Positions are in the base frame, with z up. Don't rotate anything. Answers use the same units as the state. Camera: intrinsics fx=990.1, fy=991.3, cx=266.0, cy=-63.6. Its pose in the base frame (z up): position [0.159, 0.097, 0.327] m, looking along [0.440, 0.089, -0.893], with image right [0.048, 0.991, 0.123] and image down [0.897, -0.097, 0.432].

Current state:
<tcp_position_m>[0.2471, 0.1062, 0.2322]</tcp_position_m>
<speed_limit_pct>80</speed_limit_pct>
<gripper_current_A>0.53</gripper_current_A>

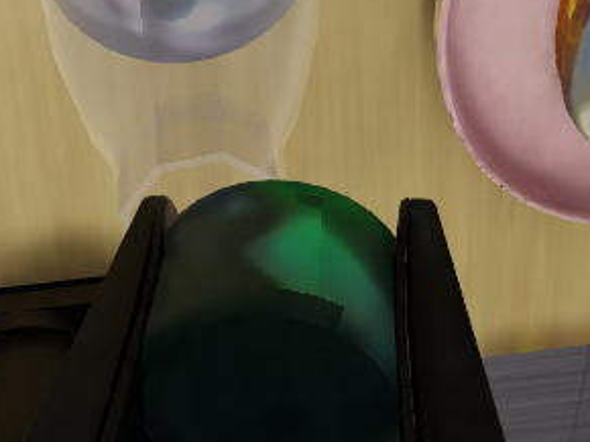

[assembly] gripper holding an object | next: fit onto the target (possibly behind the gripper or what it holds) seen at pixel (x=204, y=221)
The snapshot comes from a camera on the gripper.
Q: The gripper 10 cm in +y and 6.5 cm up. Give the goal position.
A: [0.2471, 0.2062, 0.2972]
